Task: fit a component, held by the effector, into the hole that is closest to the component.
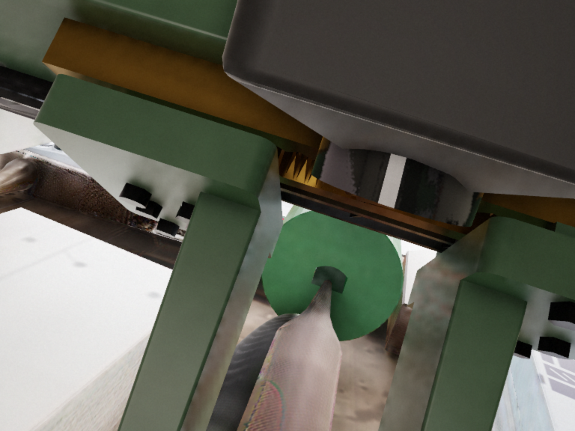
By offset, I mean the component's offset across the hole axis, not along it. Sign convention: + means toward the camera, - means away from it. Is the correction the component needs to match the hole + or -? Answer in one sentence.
The correction is +.
